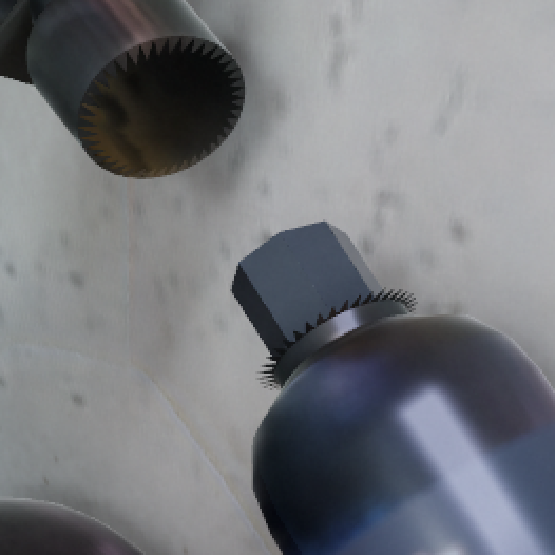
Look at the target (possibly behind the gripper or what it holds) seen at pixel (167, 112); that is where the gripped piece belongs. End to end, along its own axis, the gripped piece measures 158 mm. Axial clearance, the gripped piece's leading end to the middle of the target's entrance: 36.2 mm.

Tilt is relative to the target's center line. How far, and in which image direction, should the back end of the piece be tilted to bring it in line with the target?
6.2° to the right
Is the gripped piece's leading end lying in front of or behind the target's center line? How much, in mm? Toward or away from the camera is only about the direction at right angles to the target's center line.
In front, 0.1 mm
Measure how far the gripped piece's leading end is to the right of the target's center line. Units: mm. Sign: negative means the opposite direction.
0.2
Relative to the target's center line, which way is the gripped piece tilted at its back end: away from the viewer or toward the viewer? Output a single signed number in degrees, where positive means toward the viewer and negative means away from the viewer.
-5.7
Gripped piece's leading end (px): (289, 261)
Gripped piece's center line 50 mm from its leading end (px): (451, 514)
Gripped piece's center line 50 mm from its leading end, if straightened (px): (475, 490)
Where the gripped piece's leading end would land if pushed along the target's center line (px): (168, 111)
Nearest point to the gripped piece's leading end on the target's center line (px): (288, 262)
